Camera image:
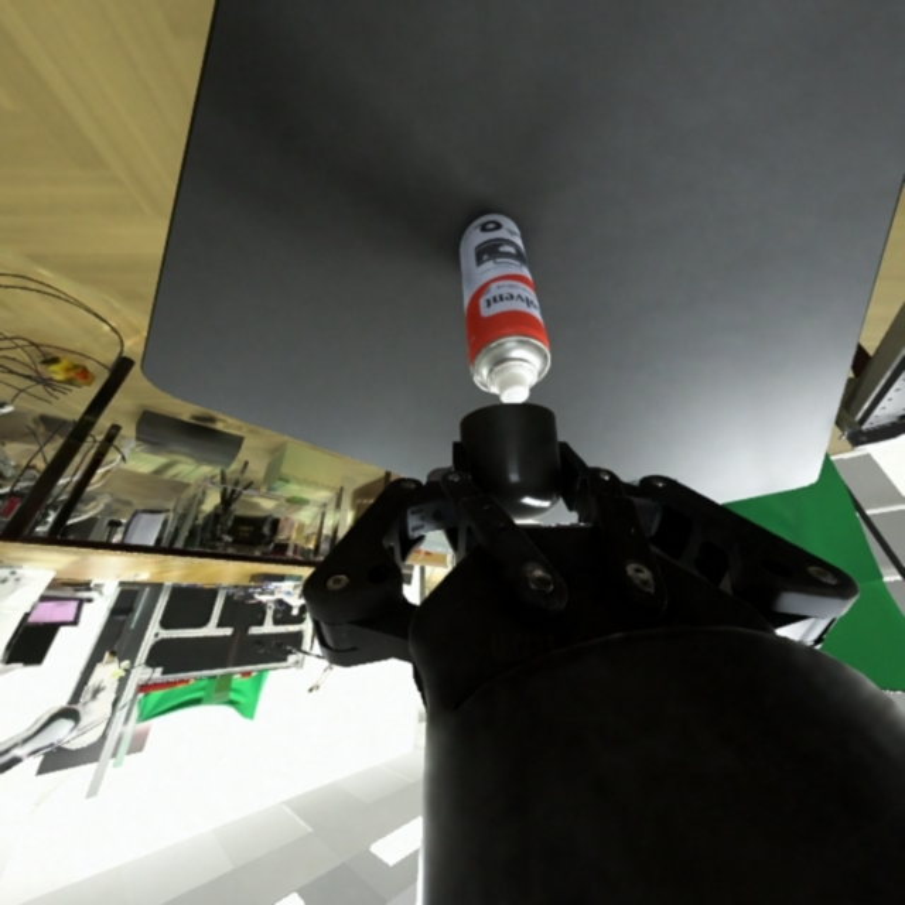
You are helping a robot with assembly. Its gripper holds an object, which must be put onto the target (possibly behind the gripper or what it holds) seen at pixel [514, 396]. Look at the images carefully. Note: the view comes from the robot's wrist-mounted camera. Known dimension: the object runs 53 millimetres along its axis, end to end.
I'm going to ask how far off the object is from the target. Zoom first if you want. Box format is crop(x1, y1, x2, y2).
crop(420, 340, 610, 530)
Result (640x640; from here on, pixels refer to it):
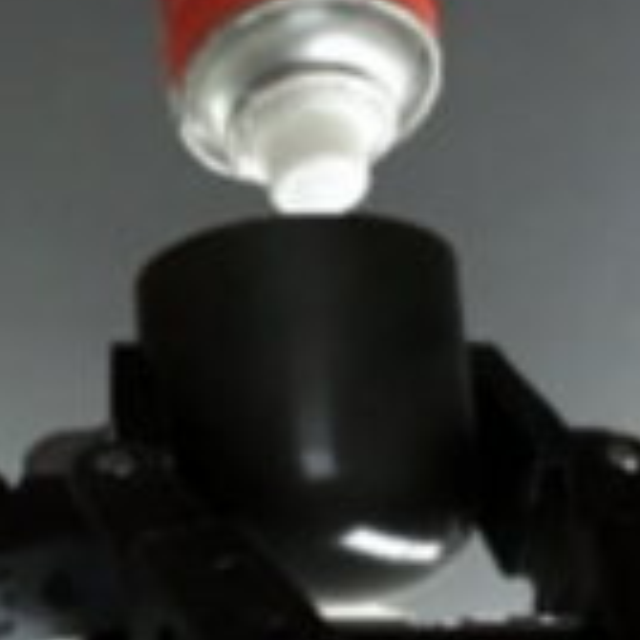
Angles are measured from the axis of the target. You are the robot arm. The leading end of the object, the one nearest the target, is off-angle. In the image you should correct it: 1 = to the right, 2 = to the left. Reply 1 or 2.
2
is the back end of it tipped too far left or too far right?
left
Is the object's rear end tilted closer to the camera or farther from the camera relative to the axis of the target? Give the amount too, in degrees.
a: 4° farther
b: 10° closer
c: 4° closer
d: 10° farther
d
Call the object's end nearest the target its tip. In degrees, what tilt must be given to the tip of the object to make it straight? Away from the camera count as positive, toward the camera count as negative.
+10°
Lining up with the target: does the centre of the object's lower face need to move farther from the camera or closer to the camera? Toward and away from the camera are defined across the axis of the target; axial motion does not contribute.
farther
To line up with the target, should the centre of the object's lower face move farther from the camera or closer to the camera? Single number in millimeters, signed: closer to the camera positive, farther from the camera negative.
-7
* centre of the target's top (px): [319, 191]
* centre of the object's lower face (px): [292, 281]
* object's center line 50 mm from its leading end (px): [313, 586]
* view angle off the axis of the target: 52°
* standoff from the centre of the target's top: 23 mm
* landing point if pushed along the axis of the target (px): [276, 173]
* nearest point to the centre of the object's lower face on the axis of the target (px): [337, 297]
